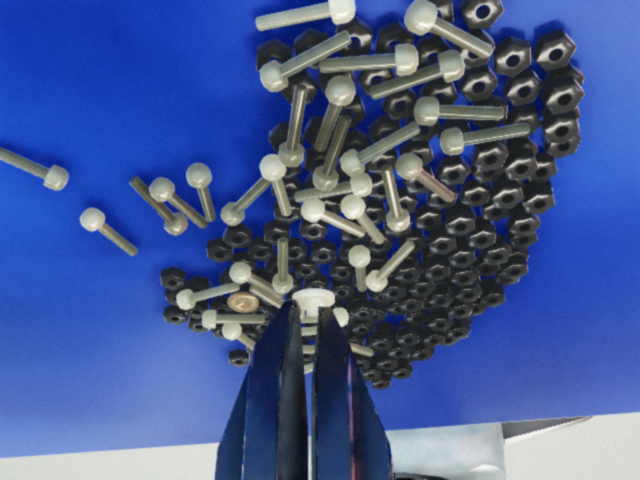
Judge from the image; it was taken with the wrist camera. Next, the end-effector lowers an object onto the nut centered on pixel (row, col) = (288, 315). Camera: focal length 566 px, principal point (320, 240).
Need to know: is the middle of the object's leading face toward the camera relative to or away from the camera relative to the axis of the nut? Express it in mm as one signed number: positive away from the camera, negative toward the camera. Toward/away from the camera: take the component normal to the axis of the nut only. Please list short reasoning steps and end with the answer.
Leading end at (313, 296), nut at (315, 288)
Gap along the axis ≈ 16.7 mm
Pushed straight on, it lands at (313, 250)
Its miss has a component of 37.9 px toward the camera
Scale that way ≈ 2.1 px/mm
Offset = 37.9 / 2.1 = 18.0 mm
Answer: -18.0
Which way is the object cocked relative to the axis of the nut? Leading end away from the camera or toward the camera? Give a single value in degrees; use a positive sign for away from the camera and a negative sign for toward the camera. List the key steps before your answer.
Leading end at (313, 296)
10 mm back along its center line: (314, 332)
If it were straight, that would be at (312, 327)
The difference has a component of 5.4 px away from the camera
At about 2.13 px/mm, that's 5.4 / 2.13 = 2.5 mm
Its rear end leans asin(2.5 / 10) = 14° that way, so its leading end points toward the camera
Answer: -14
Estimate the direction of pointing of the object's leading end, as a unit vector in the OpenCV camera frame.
[-0.03, -0.89, 0.46]
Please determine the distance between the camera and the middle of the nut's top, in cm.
17.8 cm
